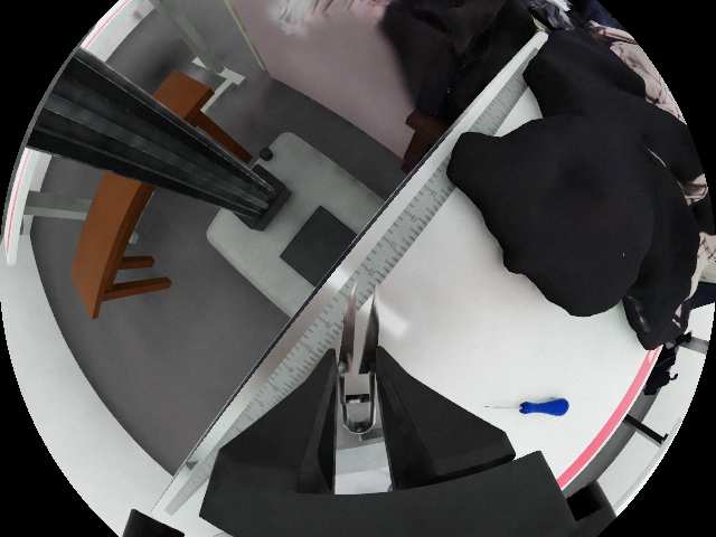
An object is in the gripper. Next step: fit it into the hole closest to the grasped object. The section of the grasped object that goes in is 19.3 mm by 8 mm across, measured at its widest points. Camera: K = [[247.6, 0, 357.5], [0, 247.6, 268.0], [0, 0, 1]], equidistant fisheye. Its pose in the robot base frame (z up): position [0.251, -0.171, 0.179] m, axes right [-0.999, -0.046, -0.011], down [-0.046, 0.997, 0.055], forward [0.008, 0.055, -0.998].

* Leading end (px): [359, 429]
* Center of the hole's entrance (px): [374, 433]
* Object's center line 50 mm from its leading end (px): [359, 386]
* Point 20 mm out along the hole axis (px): [367, 411]
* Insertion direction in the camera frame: [0.26, 0.96, 0.05]
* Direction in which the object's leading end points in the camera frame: [0.00, 0.90, 0.43]
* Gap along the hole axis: 5 mm
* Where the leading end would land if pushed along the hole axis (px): [360, 433]
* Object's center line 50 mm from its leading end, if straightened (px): [337, 367]
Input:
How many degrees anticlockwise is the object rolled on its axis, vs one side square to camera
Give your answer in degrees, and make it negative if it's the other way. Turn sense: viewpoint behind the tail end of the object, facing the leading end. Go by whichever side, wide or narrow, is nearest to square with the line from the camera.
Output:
3
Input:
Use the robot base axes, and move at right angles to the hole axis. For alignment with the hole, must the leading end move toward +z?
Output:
Yes
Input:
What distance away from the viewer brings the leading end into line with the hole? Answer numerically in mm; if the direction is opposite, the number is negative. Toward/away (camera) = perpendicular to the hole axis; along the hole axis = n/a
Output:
-5
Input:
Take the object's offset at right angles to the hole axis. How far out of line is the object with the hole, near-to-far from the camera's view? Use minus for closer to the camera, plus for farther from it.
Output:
+5 mm
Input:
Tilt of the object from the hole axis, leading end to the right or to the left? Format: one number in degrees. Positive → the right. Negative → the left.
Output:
-10
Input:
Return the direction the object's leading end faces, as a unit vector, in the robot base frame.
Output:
[-0.04, 0.92, -0.38]
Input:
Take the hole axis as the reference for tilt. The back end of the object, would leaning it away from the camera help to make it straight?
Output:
Yes
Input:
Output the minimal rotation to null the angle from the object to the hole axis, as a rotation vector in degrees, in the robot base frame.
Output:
[22, 7, 14]
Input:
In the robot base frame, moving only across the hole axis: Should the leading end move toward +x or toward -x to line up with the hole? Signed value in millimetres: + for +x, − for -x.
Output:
-9
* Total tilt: 27°
